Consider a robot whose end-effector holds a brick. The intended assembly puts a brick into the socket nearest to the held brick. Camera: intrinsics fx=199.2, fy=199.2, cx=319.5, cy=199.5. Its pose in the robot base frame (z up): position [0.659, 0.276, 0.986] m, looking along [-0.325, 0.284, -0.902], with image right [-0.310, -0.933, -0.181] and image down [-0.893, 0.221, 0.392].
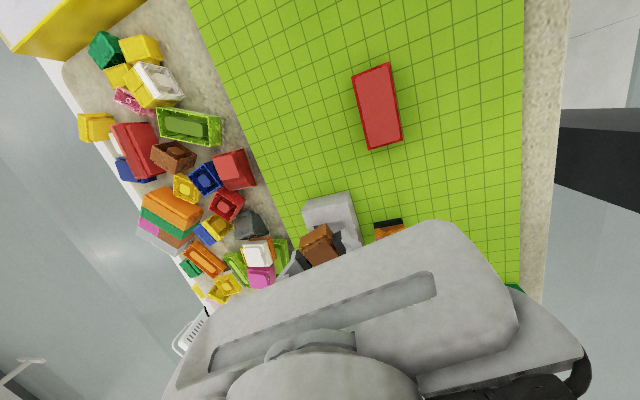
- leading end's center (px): (321, 241)
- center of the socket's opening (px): (332, 236)
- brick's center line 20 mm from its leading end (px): (321, 253)
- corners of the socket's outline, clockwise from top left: (312, 226), (342, 220), (351, 246), (322, 251)
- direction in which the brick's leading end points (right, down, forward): [-0.01, -0.41, 0.91]
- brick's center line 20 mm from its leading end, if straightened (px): (317, 253)
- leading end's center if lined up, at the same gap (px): (330, 243)
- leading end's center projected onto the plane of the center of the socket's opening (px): (323, 234)
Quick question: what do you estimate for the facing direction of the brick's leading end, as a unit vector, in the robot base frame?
[0.07, 0.18, -0.98]
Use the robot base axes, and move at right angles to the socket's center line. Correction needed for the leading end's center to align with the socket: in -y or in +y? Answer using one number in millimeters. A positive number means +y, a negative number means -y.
-9
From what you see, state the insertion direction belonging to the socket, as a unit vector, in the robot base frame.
[0.00, 0.00, -1.00]
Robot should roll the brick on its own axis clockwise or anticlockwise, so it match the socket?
clockwise
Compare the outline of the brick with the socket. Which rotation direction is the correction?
Clockwise
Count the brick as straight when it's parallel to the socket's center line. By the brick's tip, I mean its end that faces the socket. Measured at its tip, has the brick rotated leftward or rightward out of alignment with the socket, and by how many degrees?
Leftward, 11°
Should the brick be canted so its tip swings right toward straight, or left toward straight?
Right
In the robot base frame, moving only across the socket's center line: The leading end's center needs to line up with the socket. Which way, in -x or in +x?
-x
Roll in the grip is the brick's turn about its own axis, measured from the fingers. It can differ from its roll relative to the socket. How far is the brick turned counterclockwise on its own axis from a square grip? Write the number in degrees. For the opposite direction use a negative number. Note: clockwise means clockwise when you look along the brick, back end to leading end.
6
